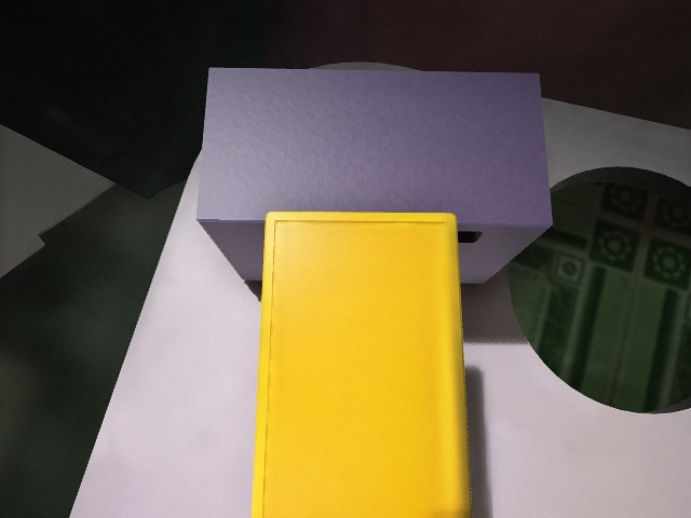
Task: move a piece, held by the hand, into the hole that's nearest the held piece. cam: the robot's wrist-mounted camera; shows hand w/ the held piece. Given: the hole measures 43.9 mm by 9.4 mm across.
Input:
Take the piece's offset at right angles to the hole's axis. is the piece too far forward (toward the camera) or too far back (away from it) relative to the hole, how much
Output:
too far forward, 22.4 mm

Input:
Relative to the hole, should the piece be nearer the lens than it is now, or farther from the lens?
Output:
Farther

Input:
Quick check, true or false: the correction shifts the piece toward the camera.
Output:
False

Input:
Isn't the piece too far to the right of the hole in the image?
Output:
No

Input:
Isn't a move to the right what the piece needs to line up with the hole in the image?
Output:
Yes

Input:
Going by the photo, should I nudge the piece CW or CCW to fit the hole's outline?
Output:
Nudge it 3° CW.
